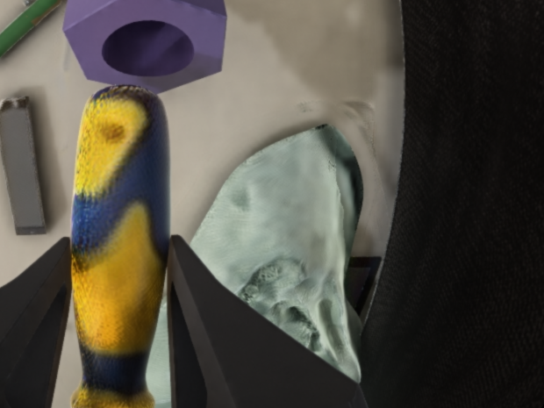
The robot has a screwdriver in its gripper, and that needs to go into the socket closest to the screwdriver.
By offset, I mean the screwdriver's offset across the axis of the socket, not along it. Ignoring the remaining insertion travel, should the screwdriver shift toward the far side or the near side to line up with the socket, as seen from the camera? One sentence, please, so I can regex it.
It should shift toward the near side.

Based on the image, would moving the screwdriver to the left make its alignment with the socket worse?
Yes

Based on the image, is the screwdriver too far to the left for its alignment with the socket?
Yes

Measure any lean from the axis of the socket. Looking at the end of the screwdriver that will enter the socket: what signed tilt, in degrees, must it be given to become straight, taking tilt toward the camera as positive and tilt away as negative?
-7°

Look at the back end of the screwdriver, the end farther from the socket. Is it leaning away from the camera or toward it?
Away
